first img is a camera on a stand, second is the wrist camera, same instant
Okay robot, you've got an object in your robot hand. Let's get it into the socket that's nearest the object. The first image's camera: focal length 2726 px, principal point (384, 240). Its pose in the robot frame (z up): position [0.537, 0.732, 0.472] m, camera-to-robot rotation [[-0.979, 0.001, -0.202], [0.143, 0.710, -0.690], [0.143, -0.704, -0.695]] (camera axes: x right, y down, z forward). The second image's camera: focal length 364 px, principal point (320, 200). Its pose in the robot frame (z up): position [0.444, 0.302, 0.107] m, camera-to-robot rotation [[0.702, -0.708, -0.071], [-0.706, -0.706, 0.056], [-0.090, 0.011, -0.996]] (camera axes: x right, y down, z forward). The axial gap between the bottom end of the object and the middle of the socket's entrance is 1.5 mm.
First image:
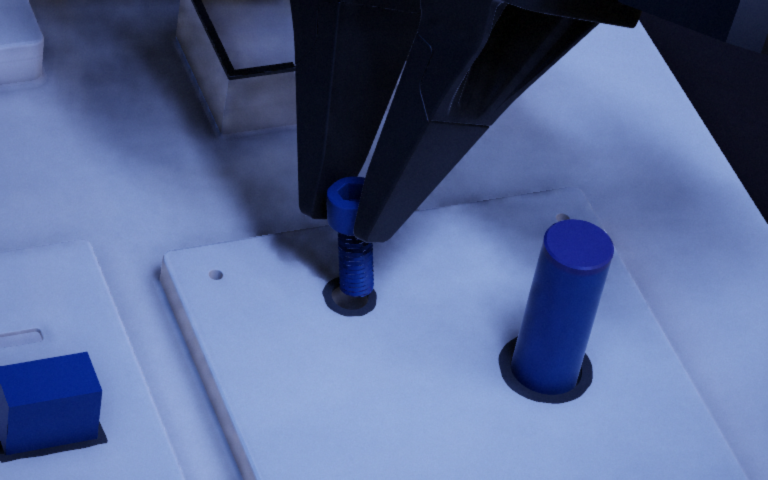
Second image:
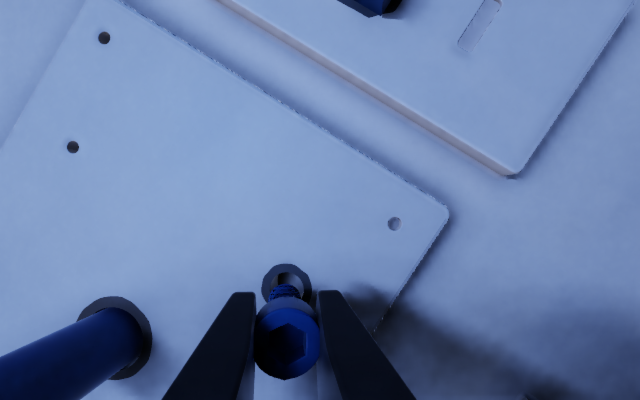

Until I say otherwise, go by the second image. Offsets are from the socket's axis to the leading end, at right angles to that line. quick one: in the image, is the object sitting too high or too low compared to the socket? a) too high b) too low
b
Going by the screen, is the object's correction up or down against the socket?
The correction is up on the screen.
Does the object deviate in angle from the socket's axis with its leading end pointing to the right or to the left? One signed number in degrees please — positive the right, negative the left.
-11
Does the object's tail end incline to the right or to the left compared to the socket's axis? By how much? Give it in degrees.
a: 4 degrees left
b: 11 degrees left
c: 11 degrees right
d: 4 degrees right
c
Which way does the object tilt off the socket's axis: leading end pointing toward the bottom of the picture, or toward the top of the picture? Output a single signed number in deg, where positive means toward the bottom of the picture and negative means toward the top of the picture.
0
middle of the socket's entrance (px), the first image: (350, 296)
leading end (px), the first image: (356, 287)
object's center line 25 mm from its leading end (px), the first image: (354, 203)
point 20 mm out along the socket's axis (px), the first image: (361, 236)
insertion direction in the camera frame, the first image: [-0.14, 0.70, 0.70]
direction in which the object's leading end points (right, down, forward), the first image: [0.02, 0.79, 0.62]
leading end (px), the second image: (284, 299)
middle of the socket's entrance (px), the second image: (286, 289)
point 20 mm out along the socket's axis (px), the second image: (268, 315)
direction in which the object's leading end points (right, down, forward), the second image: [-0.11, -0.01, 0.99]
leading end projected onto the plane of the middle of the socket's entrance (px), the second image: (285, 297)
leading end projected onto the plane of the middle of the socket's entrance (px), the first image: (356, 292)
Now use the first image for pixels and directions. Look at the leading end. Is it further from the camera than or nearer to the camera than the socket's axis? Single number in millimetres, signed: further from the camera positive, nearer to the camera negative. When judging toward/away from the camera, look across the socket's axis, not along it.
1.7
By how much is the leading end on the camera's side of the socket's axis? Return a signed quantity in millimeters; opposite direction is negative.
-1.7
